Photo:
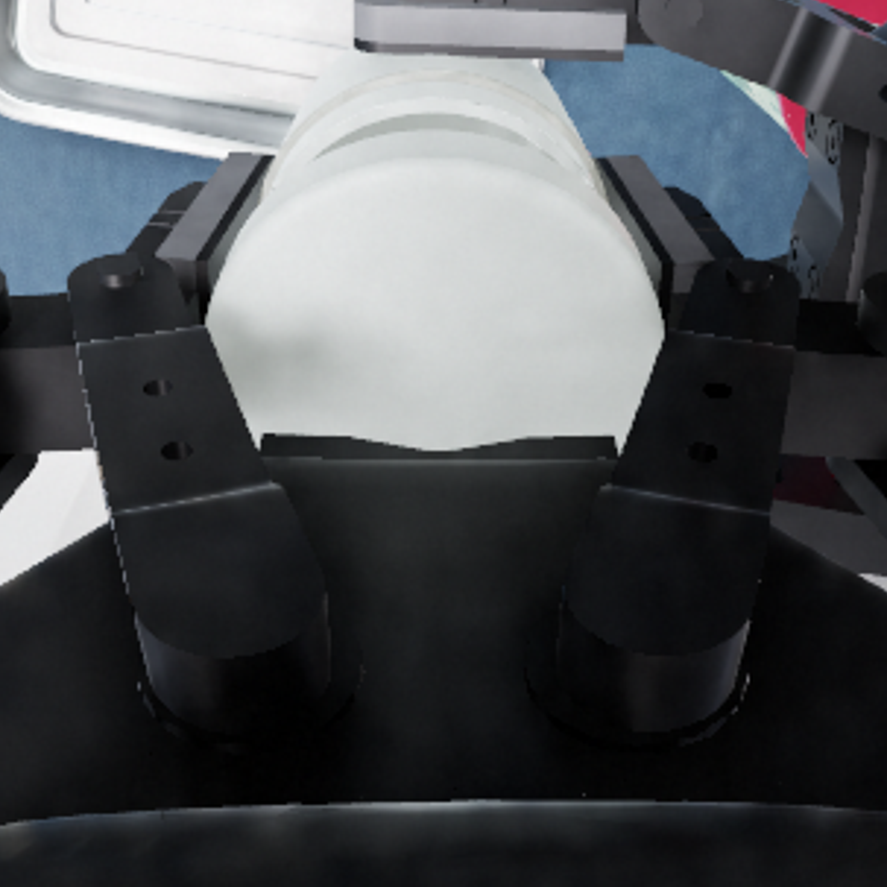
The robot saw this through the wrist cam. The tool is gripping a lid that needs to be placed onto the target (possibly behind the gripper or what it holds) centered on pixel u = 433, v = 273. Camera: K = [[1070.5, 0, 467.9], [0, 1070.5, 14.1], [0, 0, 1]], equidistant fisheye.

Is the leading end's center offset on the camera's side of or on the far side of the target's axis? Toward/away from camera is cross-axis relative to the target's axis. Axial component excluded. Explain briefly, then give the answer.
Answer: Leading end at [434, 333], target at [433, 273]
Gap along the axis ≈ 5.4 mm
Pushed straight on, it lands at [434, 314]
Its miss has a component of 40.7 px away from the camera
Scale that way ≈ 7.15 px/mm
Offset = 40.7 / 7.15 = 5.7 mm
So: far side

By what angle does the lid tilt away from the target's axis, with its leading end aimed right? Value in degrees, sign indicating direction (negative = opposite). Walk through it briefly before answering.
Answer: Leading end at [434, 333]
10 mm back along its center line: [434, 377]
If it were straight, that would be at [434, 374]
The difference has a component of 0.5 px left
At about 8.86 px/mm, that's 0.5 / 8.86 = 0.1 mm
Its back end leans asin(0.1 / 10) = 1° that way, so its leading end points right
So: 1

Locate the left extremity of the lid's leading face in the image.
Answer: [218, 330]

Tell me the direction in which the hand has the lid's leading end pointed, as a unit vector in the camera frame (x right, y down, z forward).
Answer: [-0.03, -0.22, 0.97]
